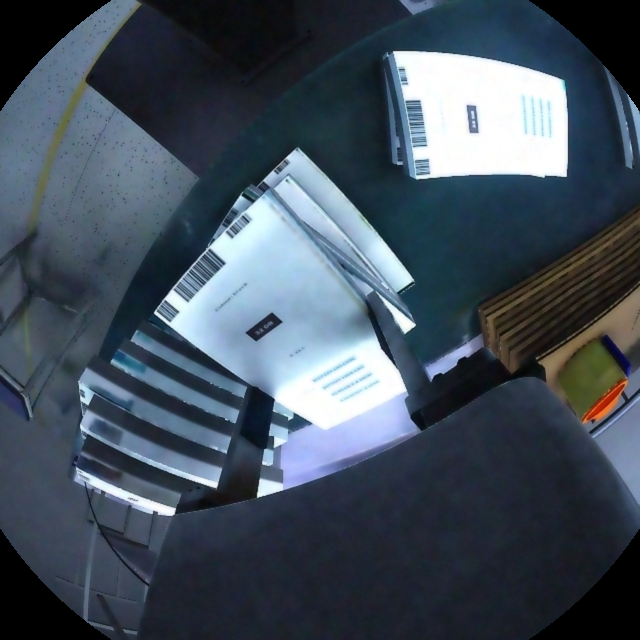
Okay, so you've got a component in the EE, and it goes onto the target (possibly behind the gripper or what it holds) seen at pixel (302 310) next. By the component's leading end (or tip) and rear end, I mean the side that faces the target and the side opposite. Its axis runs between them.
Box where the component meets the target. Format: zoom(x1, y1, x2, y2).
zoom(20, 90, 410, 480)
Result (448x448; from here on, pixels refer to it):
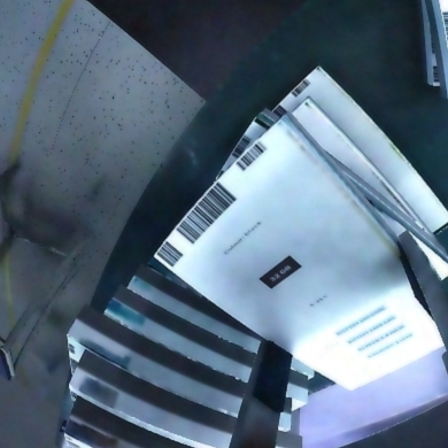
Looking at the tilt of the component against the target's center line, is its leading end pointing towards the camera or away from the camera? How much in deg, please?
3 deg away
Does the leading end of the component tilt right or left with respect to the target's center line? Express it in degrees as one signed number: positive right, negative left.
-1
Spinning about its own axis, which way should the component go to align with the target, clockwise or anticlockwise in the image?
It should go anticlockwise.
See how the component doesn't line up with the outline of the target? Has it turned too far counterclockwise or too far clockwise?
clockwise
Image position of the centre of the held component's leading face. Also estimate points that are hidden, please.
(325, 273)
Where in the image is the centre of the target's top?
(324, 253)
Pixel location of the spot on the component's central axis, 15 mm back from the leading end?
(326, 291)
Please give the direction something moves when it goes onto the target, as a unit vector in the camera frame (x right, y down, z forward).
[-0.05, -0.64, 0.77]
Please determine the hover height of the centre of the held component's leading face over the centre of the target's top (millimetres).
18.1
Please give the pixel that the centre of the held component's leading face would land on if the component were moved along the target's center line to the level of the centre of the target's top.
(325, 253)
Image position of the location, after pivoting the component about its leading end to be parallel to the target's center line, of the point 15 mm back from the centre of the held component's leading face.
(325, 292)
